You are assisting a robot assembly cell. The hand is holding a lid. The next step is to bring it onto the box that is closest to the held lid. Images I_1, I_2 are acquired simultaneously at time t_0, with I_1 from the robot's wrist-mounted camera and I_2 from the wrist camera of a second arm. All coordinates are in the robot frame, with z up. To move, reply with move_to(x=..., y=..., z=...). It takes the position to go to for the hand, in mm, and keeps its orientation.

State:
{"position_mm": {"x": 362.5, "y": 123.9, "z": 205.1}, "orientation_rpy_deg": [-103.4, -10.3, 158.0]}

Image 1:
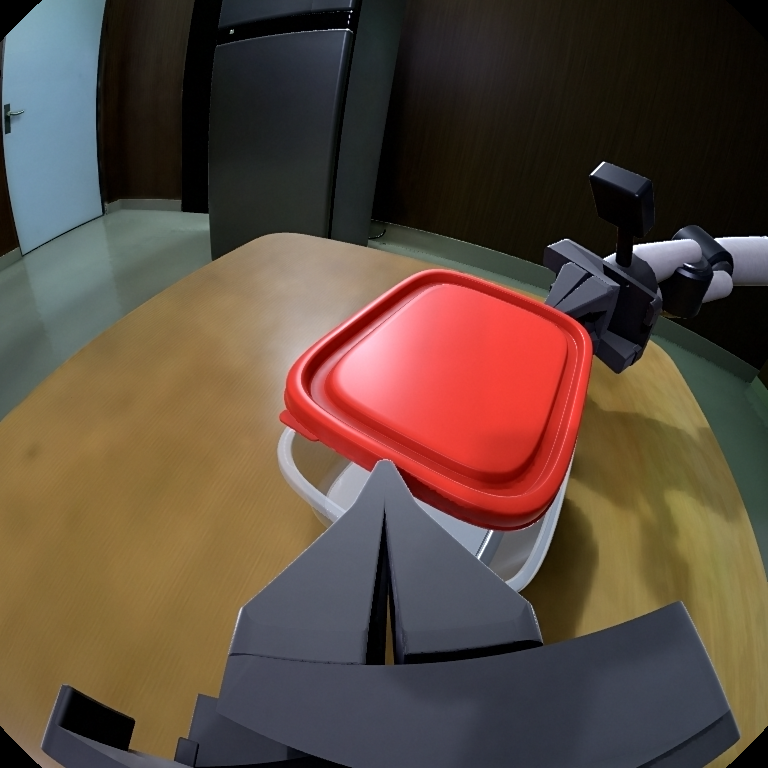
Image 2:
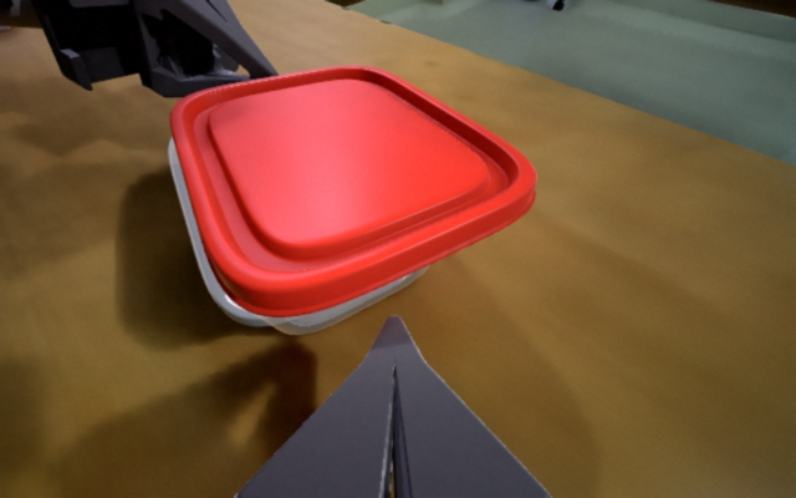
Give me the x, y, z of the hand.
{"x": 362.5, "y": 123.9, "z": 205.1}
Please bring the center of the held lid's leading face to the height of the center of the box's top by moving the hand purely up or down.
move_to(x=362.5, y=123.9, z=188.0)
